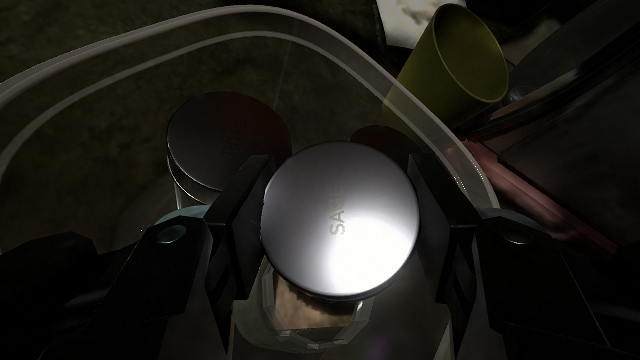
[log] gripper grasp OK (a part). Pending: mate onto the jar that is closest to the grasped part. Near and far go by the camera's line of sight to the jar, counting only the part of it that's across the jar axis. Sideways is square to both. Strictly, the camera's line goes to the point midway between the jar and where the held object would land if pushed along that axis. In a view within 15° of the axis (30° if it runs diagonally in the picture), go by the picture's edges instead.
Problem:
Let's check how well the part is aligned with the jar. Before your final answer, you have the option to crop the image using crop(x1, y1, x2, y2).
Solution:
crop(170, 70, 460, 360)
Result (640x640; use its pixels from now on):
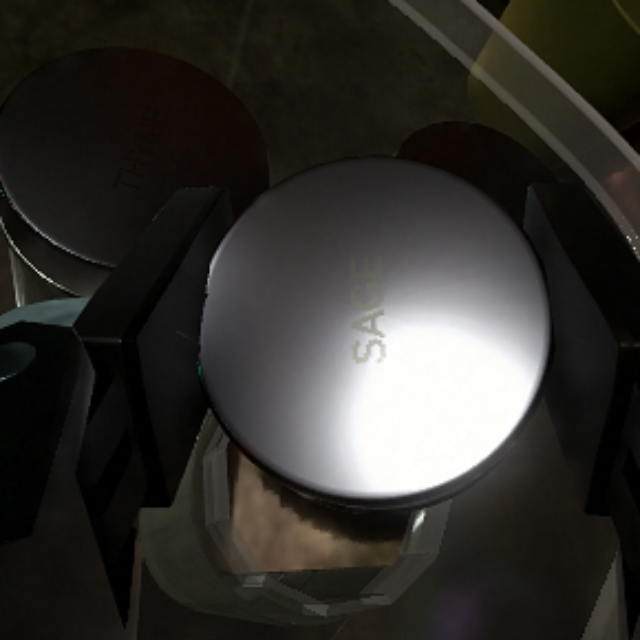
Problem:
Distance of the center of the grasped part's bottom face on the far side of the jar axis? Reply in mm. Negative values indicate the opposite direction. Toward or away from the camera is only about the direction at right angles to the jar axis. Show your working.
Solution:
Leading end at (375, 340), jar at (340, 469)
Gap along the axis ≈ 15.5 mm
Pushed straight on, it lands at (335, 371)
Its miss has a component of 43.2 px farther from the camera
Scale that way ≈ 5.97 px/mm
Offset = 43.2 / 5.97 = 7.2 mm
So: 7.2
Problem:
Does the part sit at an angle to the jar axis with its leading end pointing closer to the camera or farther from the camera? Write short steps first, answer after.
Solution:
Leading end at (375, 340)
10 mm back along its center line: (369, 319)
If it were straight, that would be at (407, 315)
The difference has a component of 28.9 px closer to the camera
At about 6.72 px/mm, that's 28.9 / 6.72 = 4.3 mm
Its back end leans asin(4.3 / 10) = 25° that way, so its leading end points farther from the camera
So: Farther
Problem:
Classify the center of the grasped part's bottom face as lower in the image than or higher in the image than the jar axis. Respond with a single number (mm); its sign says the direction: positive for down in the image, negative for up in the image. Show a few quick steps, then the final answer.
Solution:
Leading end at (375, 340), jar at (340, 469)
Gap along the axis ≈ 15.5 mm
Pushed straight on, it lands at (335, 371)
Its miss has a component of 87.1 px up in the image
Scale that way ≈ 6.7 px/mm
Offset = 87.1 / 6.7 = 13.0 mm
So: -13.0
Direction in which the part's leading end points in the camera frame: [0.13, 0.40, 0.91]
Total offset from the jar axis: 14.9 mm
